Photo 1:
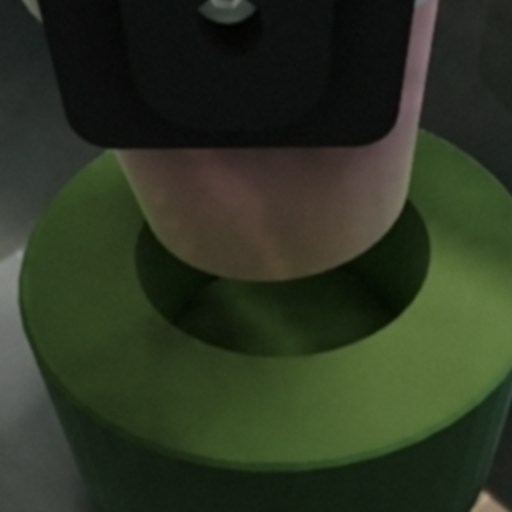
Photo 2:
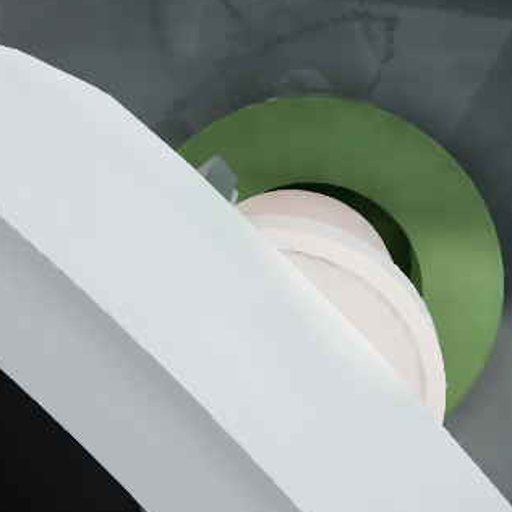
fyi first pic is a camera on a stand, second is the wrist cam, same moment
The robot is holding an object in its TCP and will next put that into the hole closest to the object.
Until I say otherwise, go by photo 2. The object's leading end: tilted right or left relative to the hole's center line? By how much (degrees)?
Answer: right, 1.4°
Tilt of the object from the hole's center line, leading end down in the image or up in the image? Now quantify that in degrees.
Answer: up, 5.5°
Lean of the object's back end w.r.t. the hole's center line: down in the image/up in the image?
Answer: down
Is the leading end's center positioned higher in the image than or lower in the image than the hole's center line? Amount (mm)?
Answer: higher, 3 mm
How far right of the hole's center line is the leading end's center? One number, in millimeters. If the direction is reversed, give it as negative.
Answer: -4
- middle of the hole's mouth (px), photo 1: (284, 241)
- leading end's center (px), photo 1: (276, 180)
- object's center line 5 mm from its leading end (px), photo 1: (272, 158)
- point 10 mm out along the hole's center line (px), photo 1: (282, 196)
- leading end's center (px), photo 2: (292, 290)
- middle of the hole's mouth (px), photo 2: (310, 293)
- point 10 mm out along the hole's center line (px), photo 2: (309, 305)
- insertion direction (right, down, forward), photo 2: [0.05, -0.25, 0.97]
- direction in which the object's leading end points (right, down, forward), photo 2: [0.08, -0.34, 0.94]
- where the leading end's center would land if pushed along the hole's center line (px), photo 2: (294, 279)
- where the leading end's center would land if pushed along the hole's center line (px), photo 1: (277, 223)
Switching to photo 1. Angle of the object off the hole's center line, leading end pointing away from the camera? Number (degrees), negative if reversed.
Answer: +3.6
